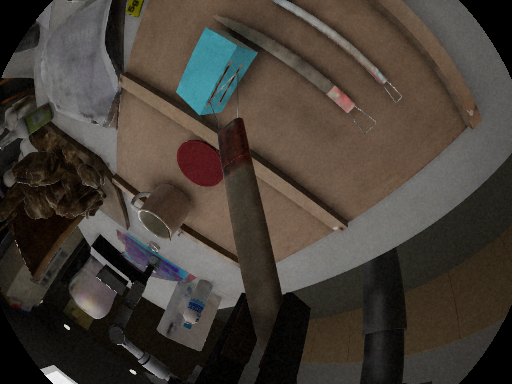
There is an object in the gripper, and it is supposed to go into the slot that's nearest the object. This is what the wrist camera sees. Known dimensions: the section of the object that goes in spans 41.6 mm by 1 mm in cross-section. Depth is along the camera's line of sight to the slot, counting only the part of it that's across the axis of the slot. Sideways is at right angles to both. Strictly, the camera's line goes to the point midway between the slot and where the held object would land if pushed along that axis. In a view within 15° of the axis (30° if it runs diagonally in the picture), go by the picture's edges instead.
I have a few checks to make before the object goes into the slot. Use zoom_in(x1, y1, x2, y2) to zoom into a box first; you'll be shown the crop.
zoom_in(200, 60, 460, 320)
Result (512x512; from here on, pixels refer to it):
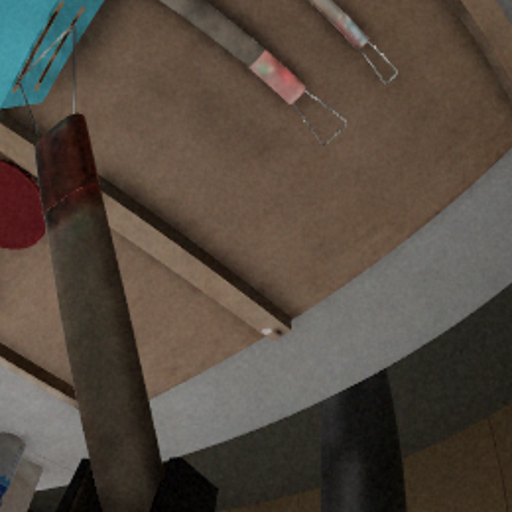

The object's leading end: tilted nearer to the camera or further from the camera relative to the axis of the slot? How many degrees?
further, 22°

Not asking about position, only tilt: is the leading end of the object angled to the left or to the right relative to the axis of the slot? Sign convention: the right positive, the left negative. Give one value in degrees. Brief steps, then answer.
Leading end at (44, 52)
50 mm back along its center line: (59, 135)
If it were straight, that would be at (120, 118)
The difference has a component of 51.9 px to the left
At about 2.49 px/mm, that's 51.9 / 2.49 = 20.8 mm
Its rear end leans asin(20.8 / 50) = 25° that way, so its leading end points to the right
=> 25

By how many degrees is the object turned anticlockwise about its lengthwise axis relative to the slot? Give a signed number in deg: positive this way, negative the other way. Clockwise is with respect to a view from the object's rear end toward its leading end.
-5

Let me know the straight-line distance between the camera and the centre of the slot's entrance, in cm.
18.9 cm

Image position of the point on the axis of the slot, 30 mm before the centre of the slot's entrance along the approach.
(77, 84)

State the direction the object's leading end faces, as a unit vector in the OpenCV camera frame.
[-0.21, -0.94, 0.27]

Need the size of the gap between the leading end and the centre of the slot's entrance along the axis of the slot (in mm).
7.1 mm

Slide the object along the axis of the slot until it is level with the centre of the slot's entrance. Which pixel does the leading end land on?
(35, 44)

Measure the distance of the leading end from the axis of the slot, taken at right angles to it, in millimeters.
3.3 mm
